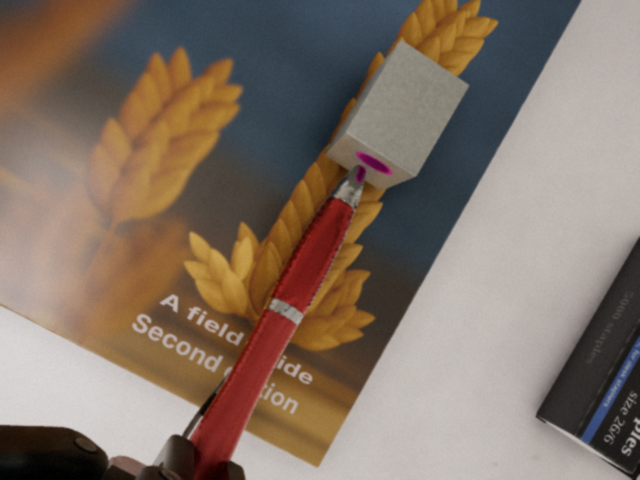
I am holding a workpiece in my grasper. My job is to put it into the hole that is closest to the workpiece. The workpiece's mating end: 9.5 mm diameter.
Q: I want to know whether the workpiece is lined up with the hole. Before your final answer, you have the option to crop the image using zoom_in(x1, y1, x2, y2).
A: zoom_in(290, 120, 430, 260)
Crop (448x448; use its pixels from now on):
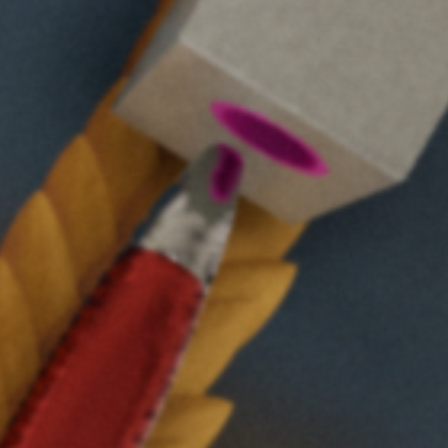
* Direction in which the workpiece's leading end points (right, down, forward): [0.45, -0.84, 0.31]
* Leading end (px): (227, 153)
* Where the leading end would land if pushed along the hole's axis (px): (242, 128)
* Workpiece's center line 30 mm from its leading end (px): (97, 396)
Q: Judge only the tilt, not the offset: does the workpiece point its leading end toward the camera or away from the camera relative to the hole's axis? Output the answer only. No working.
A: Away
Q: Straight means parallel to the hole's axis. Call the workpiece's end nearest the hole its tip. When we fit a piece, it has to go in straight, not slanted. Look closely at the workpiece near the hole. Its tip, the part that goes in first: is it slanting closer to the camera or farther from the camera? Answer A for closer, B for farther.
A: B
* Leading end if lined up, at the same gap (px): (253, 164)
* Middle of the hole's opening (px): (268, 139)
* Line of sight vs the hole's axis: 76 deg
